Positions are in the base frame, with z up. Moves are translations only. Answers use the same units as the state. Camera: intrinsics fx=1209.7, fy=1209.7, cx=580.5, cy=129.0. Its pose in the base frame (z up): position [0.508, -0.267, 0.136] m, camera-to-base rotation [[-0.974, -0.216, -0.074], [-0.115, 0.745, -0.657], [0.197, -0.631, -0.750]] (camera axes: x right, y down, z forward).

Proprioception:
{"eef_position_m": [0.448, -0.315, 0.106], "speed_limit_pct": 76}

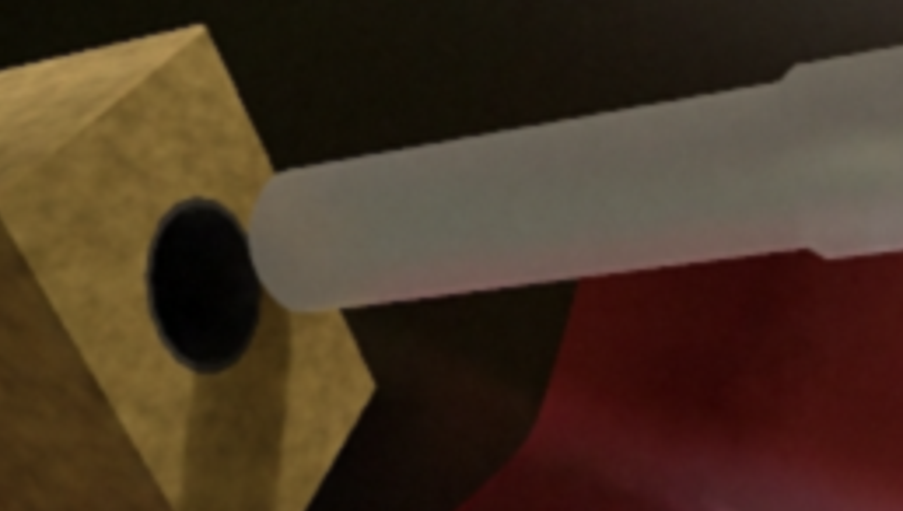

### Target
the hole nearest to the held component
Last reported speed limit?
76%
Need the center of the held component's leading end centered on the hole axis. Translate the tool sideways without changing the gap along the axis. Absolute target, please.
[0.450, -0.310, 0.109]
